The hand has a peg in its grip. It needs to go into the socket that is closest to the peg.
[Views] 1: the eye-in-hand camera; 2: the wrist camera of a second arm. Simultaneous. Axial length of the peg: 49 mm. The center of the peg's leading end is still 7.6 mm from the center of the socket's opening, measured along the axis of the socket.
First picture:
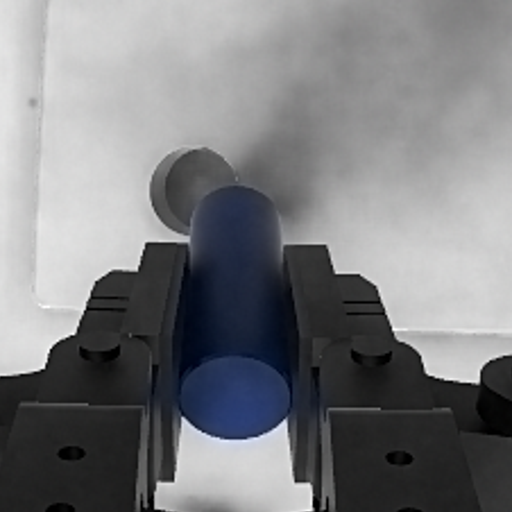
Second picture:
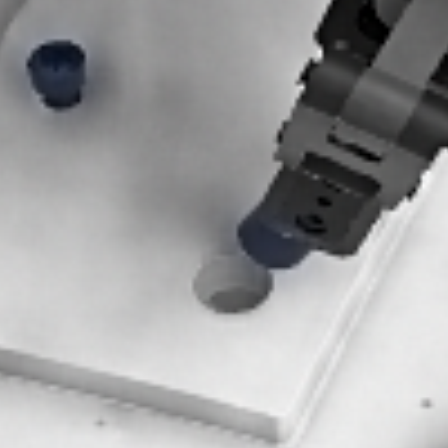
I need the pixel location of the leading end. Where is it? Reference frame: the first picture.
[236, 224]
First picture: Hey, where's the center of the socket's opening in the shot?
[193, 191]
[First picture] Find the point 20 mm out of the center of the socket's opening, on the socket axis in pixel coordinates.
[173, 194]
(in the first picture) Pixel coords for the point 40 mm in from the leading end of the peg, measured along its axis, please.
[235, 360]
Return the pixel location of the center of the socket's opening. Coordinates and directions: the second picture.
[232, 283]
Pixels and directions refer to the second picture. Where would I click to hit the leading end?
[271, 241]
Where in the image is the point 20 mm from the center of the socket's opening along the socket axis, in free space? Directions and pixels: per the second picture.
[229, 233]
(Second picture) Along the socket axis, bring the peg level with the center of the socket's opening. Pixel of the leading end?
[271, 260]
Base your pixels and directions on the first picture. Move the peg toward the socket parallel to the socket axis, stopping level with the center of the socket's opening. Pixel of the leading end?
[241, 222]
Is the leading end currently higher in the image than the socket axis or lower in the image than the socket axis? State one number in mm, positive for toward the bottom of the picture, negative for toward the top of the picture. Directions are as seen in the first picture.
5.7
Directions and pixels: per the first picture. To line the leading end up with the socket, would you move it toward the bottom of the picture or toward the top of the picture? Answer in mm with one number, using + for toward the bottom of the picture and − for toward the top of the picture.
-5.7
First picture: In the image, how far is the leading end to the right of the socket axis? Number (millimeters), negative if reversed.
9.0
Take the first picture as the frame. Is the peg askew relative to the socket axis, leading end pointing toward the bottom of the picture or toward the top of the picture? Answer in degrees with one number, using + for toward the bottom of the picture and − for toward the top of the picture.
-26
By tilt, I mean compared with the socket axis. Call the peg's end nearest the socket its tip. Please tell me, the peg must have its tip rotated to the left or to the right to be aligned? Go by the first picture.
To the right.
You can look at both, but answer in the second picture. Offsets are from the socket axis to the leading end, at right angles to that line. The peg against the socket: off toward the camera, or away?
away
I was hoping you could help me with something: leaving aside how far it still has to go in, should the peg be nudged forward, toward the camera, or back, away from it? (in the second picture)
forward
